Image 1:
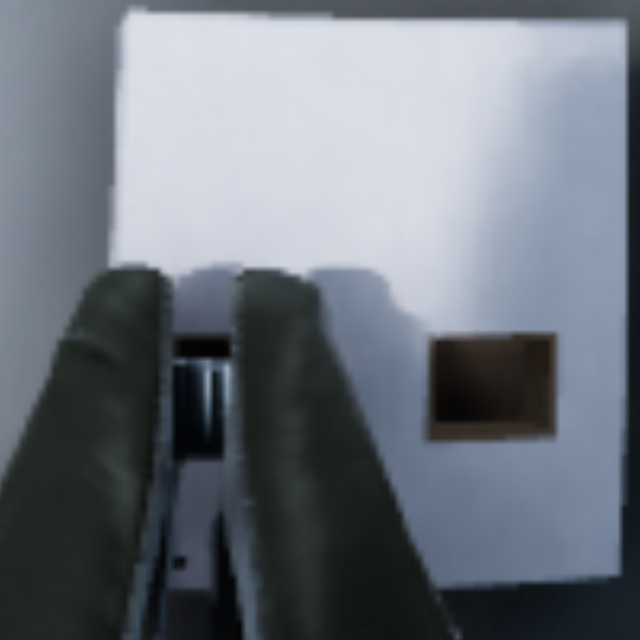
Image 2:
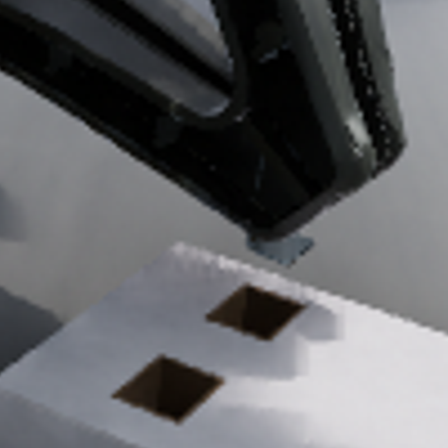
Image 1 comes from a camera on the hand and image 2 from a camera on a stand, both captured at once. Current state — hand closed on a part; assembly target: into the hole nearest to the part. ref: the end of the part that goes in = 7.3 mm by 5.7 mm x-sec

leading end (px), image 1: (196, 399)
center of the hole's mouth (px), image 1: (235, 390)
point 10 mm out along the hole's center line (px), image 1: (251, 406)
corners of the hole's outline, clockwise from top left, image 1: (176, 341), (297, 343), (294, 438), (173, 436)
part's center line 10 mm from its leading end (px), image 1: (197, 406)
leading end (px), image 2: (279, 247)
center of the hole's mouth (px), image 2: (256, 311)
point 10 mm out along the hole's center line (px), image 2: (269, 229)
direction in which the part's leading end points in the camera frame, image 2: [-0.15, 0.77, 0.63]
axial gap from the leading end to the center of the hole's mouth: 6 mm
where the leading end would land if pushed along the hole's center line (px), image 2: (270, 299)
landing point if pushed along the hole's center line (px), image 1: (189, 388)
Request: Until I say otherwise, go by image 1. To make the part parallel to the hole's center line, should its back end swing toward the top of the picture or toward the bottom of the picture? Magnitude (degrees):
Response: 4° down
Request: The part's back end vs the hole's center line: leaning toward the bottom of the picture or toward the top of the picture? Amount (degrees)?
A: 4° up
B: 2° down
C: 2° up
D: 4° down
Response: A
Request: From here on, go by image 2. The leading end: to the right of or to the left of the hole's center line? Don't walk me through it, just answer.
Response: right
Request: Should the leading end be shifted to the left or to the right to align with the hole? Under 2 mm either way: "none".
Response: none
